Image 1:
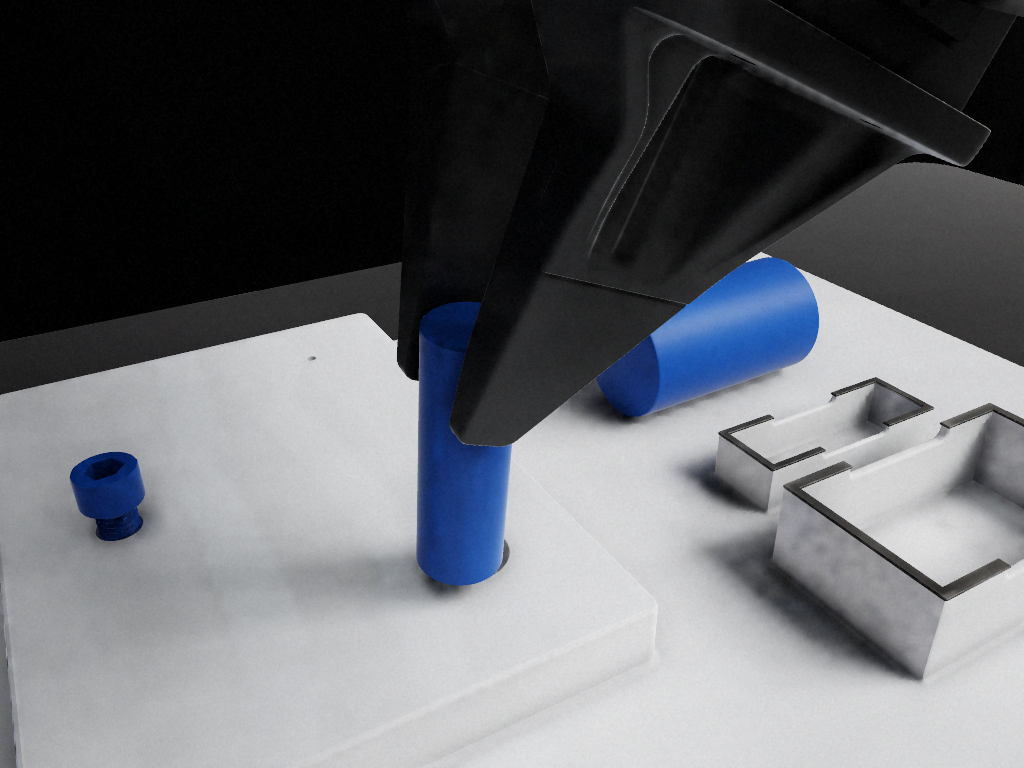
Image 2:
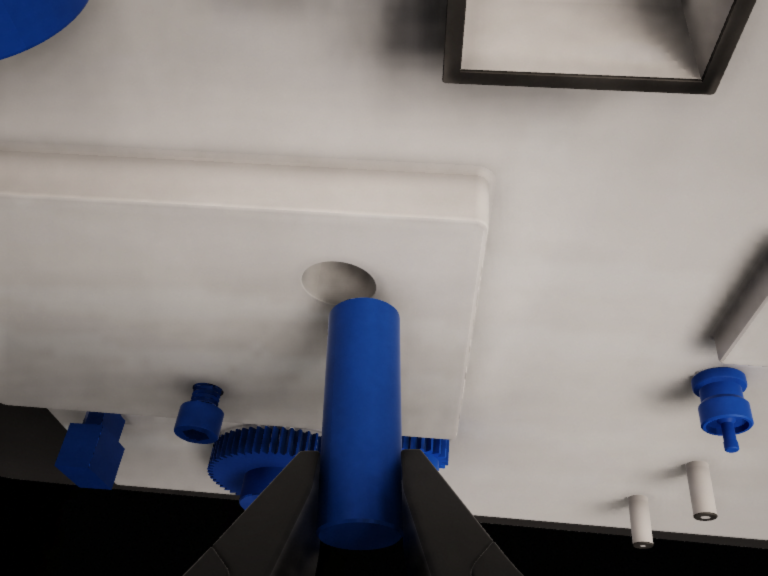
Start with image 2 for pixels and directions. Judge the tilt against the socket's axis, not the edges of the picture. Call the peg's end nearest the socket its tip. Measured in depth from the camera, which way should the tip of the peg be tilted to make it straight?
Toward the camera
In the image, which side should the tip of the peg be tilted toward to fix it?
Right
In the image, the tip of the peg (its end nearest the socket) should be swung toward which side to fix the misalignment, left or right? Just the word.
right
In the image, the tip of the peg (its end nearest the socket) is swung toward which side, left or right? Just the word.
left
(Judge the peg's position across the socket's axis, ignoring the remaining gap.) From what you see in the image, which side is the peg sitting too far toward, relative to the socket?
The right
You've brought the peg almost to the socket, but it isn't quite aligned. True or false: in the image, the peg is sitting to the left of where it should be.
False
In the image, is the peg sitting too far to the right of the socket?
Yes
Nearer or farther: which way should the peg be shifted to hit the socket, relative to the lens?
Nearer
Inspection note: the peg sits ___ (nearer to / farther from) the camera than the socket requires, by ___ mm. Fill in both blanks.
Farther from, 3.5 mm
